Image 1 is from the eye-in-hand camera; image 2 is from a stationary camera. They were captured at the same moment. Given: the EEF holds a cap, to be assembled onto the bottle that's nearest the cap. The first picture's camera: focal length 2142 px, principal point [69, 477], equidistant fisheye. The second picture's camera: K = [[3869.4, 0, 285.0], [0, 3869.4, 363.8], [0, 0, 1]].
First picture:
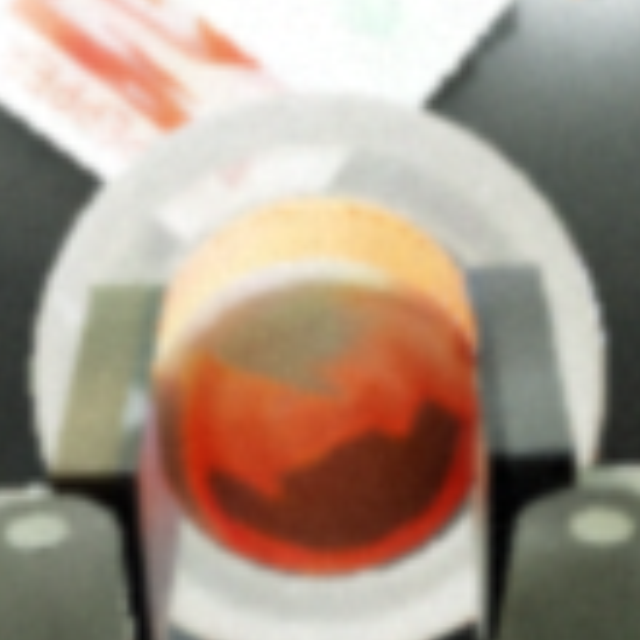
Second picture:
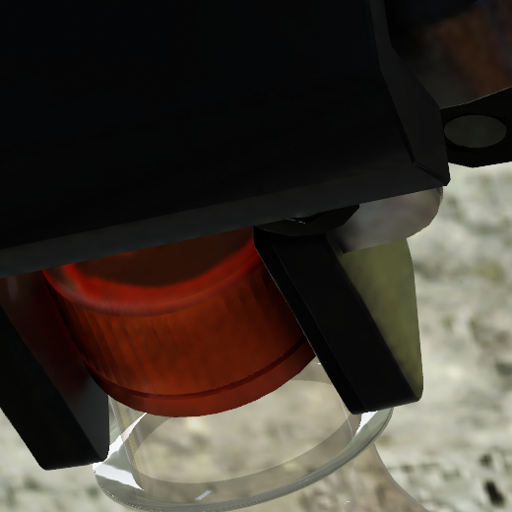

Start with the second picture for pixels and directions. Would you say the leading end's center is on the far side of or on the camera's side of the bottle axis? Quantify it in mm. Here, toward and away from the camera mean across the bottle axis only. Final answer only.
0.4 mm to the far side

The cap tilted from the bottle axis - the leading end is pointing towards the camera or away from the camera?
away

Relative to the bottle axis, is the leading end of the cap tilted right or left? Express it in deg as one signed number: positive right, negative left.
6

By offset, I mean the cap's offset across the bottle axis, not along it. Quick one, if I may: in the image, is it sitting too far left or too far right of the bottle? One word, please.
right

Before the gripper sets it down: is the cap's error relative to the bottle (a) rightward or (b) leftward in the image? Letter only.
a
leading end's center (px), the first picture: [318, 353]
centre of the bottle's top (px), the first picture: [315, 364]
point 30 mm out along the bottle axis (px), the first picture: [310, 354]
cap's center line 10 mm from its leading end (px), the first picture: [319, 395]
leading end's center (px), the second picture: [212, 305]
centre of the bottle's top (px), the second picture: [240, 420]
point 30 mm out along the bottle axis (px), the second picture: [164, 169]
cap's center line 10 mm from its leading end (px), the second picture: [184, 244]
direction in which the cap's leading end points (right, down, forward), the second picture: [0.28, 0.61, 0.74]
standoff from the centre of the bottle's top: 13.6 mm
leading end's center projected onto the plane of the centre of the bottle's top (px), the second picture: [246, 416]
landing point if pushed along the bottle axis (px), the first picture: [320, 357]
